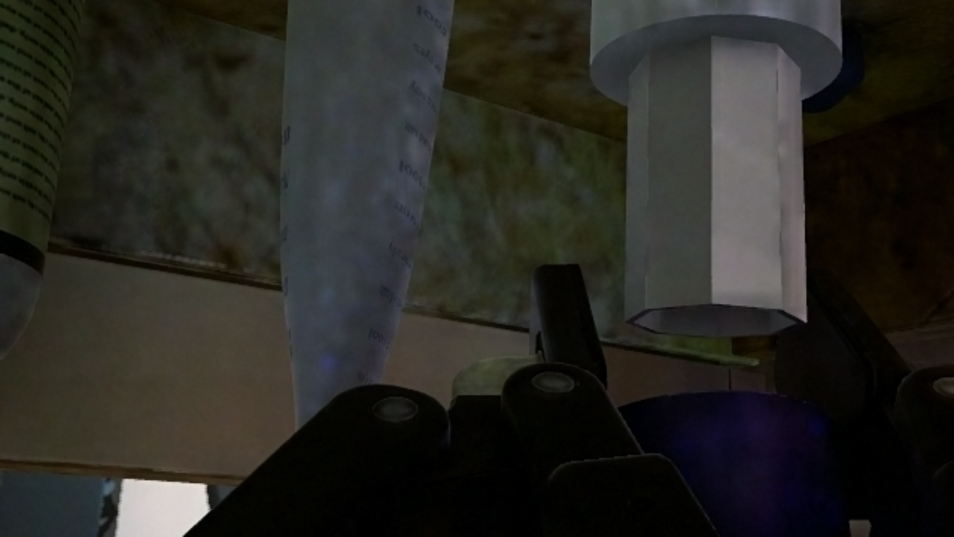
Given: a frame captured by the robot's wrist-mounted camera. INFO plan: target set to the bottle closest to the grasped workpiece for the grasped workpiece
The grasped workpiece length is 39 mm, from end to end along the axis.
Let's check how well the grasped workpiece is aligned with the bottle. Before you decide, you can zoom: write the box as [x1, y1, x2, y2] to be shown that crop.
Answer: [440, 100, 860, 520]
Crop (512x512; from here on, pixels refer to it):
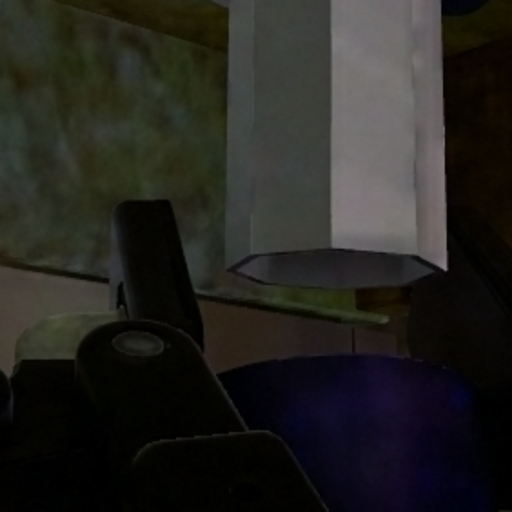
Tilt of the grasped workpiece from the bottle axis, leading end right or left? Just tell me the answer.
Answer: Left
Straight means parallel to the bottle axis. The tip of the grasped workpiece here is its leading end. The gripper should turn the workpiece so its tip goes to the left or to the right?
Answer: So the tip goes to the right.
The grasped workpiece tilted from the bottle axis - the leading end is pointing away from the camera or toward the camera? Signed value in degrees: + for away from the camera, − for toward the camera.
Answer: 14
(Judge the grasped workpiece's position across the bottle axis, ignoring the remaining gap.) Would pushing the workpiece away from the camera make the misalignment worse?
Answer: Yes
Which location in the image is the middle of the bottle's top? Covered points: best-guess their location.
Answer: (334, 270)
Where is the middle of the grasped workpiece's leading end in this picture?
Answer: (322, 409)
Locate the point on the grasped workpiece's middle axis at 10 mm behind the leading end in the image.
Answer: (330, 495)
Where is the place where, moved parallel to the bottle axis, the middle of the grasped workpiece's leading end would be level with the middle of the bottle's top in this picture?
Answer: (322, 288)
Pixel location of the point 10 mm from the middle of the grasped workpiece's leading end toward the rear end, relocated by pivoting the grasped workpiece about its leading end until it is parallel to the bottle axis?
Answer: (323, 498)
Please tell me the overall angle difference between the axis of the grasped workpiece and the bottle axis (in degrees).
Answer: 15°
